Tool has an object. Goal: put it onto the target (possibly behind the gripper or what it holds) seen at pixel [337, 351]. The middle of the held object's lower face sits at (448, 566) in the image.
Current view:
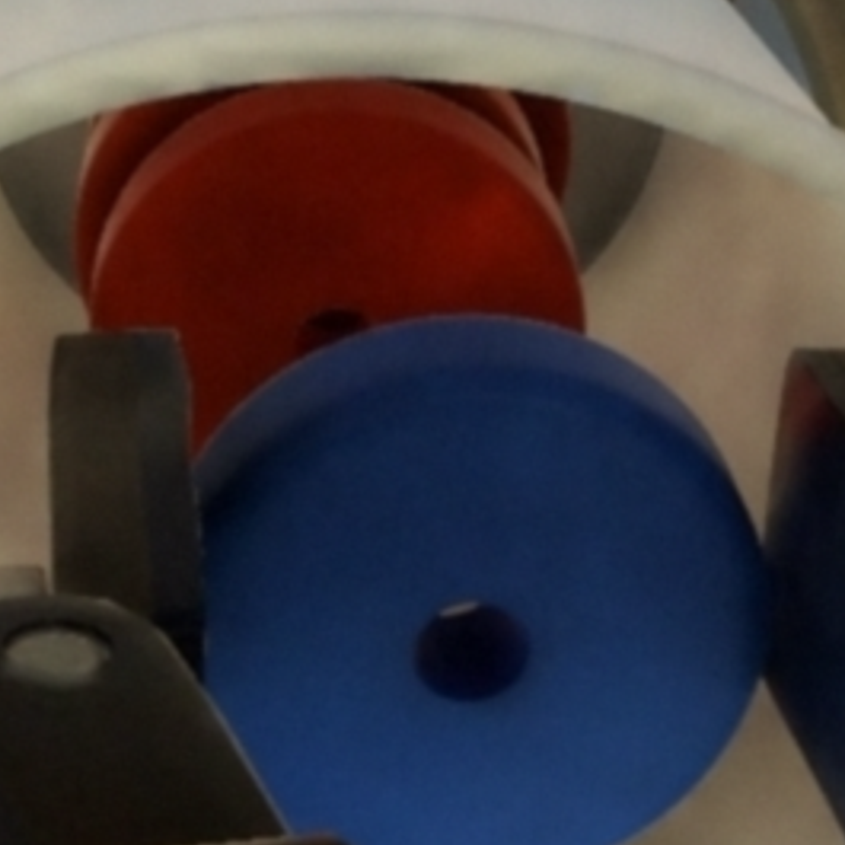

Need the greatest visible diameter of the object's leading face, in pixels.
584 px
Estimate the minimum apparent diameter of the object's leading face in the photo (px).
495 px
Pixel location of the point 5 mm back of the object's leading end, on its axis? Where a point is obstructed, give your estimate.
(459, 609)
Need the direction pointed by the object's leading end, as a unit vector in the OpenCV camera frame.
[-0.05, -0.39, 0.92]
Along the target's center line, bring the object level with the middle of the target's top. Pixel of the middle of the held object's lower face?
(421, 334)
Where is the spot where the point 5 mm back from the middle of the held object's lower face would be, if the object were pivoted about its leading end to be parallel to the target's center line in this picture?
(453, 610)
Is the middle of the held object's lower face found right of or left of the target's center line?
Right
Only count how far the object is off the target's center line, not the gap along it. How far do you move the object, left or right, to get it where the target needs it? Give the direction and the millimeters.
6.2 mm left
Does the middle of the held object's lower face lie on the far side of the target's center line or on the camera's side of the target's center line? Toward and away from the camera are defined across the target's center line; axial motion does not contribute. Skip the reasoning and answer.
Camera's side
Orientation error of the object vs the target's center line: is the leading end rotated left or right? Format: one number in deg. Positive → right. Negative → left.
-4
